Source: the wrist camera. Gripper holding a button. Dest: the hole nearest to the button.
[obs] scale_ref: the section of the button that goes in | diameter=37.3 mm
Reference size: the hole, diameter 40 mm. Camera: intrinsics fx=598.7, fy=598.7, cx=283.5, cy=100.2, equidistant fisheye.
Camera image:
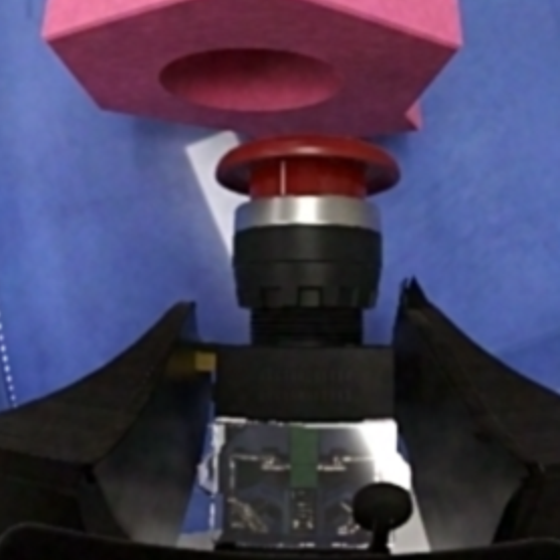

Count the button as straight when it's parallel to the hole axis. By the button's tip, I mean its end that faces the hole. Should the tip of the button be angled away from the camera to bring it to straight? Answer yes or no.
no
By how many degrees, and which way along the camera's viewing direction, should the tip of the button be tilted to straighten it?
5° toward the camera
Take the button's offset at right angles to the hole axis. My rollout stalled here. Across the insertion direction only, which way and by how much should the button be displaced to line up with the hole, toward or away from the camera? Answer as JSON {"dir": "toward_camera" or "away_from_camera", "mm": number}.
{"dir": "away_from_camera", "mm": 2.9}
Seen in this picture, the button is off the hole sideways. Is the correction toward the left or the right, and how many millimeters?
Toward the left, 11.9 mm
